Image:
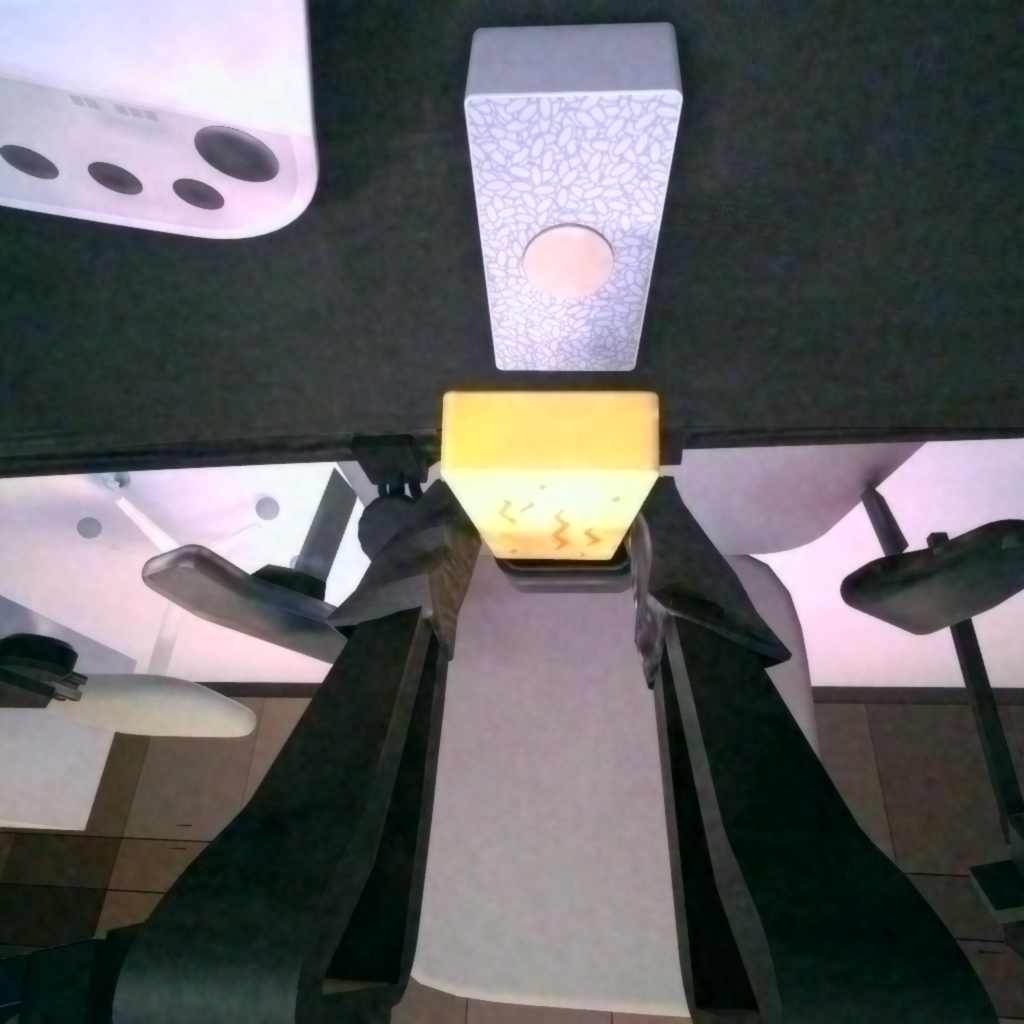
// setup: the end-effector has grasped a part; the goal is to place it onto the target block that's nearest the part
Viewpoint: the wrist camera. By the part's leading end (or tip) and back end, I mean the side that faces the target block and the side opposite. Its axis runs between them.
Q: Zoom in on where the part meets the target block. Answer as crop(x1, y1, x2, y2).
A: crop(230, 50, 860, 680)
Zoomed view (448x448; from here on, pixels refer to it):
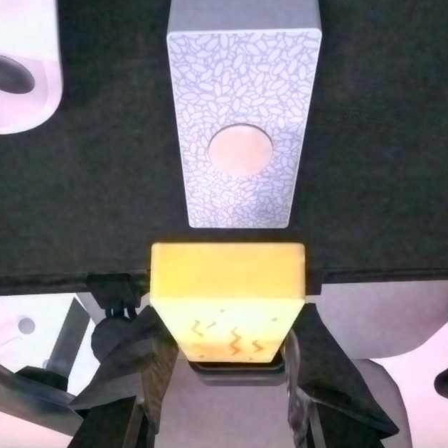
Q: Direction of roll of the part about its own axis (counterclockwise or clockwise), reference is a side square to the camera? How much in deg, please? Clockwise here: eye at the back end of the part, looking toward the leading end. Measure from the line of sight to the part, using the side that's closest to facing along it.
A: Counterclockwise, 1°
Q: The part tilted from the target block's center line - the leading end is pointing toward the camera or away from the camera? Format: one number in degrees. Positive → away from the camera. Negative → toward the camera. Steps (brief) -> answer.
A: If it were straight, the part would be seen about 58° from end-on
It's seen about 75° from end-on
Its back end leans 75 - 58 = 17° away from the camera, so its leading end points toward the camera
Final answer: -17
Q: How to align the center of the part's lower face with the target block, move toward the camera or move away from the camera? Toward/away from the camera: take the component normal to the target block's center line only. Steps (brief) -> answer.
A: Leading end at (228, 297), target block at (240, 153)
Gap along the axis ≈ 51.9 mm
Pushed straight on, it lands at (232, 144)
Its miss has a component of 9.2 px toward the camera
Scale that way ≈ 2.77 px/mm
Offset = 9.2 / 2.77 = 3.3 mm
Final answer: Away
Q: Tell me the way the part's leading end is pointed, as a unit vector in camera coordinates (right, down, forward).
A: [0.02, -0.98, 0.19]
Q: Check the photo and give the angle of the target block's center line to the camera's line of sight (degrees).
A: 42°
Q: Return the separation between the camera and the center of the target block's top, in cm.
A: 15.3 cm
